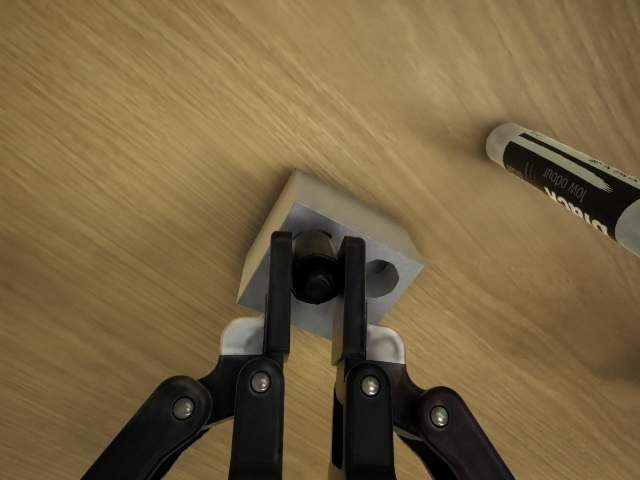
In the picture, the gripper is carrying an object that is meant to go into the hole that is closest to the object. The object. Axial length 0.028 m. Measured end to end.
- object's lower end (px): [312, 250]
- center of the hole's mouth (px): [313, 250]
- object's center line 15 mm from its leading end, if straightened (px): [313, 273]
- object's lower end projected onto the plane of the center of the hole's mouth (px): [311, 241]
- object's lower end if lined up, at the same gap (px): [314, 259]

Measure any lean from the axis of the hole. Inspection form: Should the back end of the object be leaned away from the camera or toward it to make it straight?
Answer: The back end should be leaned 6° away from the camera.

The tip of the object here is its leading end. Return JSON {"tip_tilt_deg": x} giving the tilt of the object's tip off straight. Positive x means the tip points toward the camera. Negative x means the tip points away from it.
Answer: {"tip_tilt_deg": -6}

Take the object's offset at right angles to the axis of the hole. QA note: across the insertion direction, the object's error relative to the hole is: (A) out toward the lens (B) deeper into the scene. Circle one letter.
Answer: A
